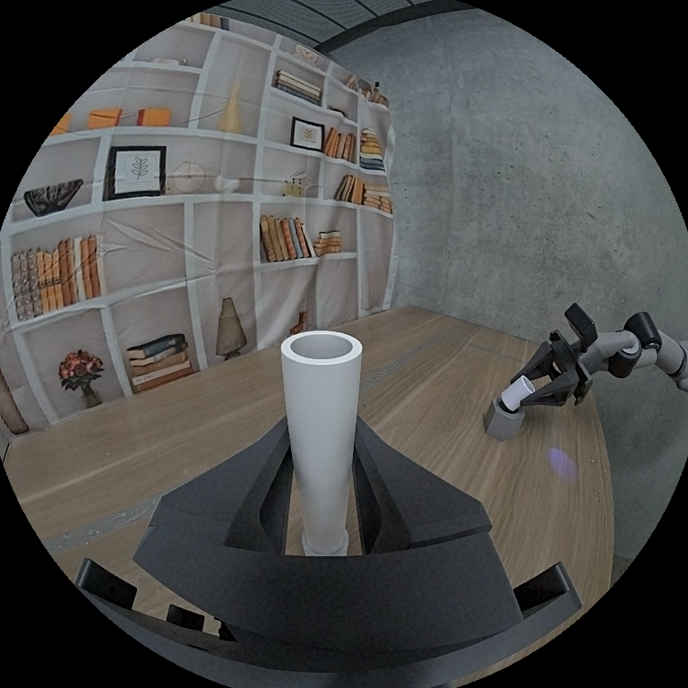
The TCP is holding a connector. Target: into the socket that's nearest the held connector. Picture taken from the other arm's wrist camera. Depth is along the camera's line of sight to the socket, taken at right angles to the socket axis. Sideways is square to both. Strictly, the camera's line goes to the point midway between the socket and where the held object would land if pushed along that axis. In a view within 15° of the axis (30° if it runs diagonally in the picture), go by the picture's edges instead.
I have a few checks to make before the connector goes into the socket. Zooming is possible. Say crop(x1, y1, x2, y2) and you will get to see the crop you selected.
crop(470, 340, 570, 440)
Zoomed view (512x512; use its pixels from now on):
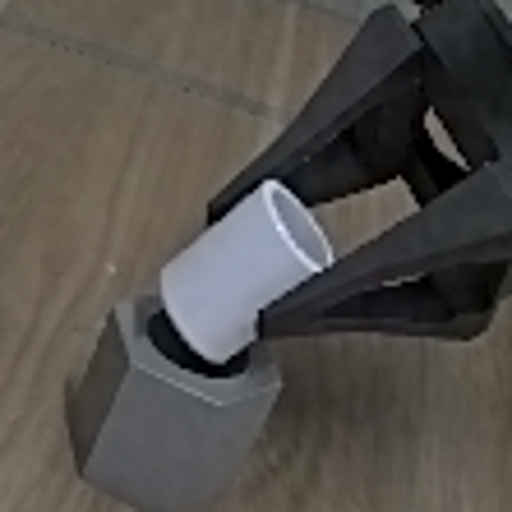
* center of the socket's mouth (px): (198, 342)
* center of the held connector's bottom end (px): (192, 315)
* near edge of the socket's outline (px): (186, 370)
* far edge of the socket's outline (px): (209, 316)
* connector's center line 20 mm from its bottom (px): (243, 275)
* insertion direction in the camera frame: [-0.04, 0.92, 0.40]
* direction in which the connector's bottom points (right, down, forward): [-0.41, 0.66, 0.63]
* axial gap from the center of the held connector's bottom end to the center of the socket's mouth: 10.9 mm
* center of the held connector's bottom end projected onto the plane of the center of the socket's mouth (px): (179, 346)
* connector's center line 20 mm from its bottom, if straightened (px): (216, 256)

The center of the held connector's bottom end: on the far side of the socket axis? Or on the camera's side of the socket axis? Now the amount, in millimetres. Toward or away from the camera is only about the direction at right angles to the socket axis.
Unclear from this view: probably between 9.0 mm to the camera's side and 3.0 mm to the far side. I'd look again from closer, or from another side.

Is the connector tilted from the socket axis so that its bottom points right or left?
left

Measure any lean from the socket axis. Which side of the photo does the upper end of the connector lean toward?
The right.
